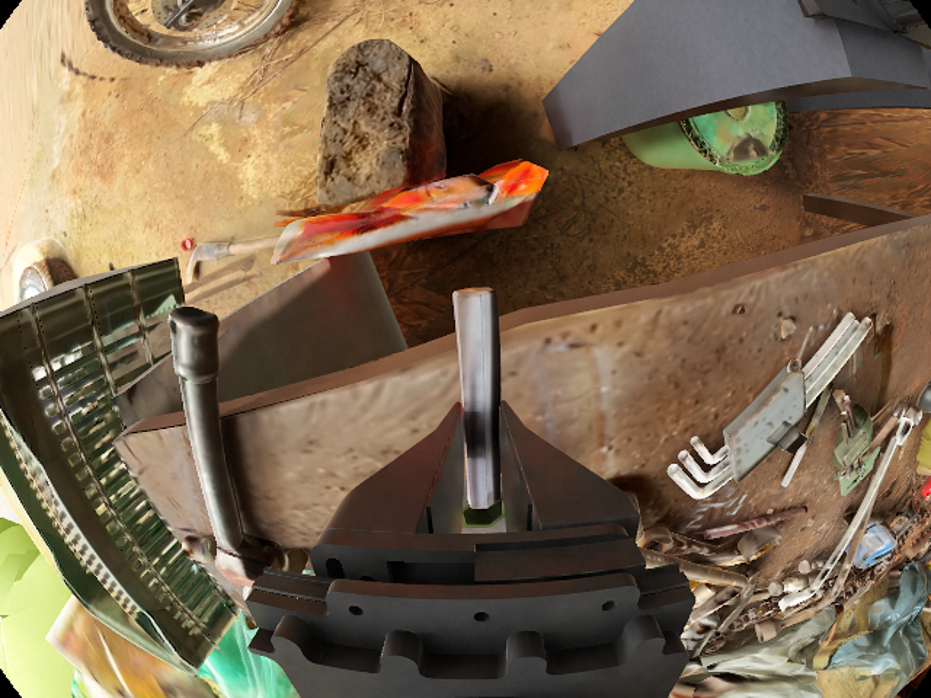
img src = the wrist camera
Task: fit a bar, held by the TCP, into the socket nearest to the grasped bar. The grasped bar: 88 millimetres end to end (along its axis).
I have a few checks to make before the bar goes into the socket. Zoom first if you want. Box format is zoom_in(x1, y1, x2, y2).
zoom_in(420, 370, 610, 560)
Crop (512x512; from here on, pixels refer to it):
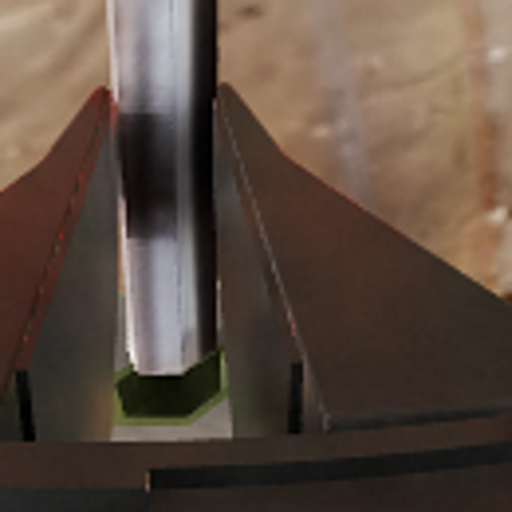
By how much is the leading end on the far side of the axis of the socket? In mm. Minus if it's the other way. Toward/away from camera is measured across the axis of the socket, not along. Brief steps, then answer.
Leading end at (173, 355), socket at (173, 383)
Gap along the axis ≈ 2.8 mm
Pushed straight in, it lands at (173, 367)
Its miss has a component of 15.7 px away from the camera
Scale that way ≈ 4.58 px/mm
Offset = 15.7 / 4.58 = 3.4 mm
Final answer: 3.4
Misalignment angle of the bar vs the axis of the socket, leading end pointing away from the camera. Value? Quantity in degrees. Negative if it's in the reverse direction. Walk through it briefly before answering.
Leading end at (173, 355)
50 mm back along its center line: (161, 75)
If it were straight, that would be at (163, 85)
The difference has a component of 10.8 px away from the camera
At about 3.96 px/mm, that's 10.8 / 3.96 = 2.7 mm
Its back end leans asin(2.7 / 50) = 3° that way, so its leading end points towards the camera
Final answer: -3
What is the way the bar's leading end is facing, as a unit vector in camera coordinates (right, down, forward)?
[0.06, 0.93, 0.35]
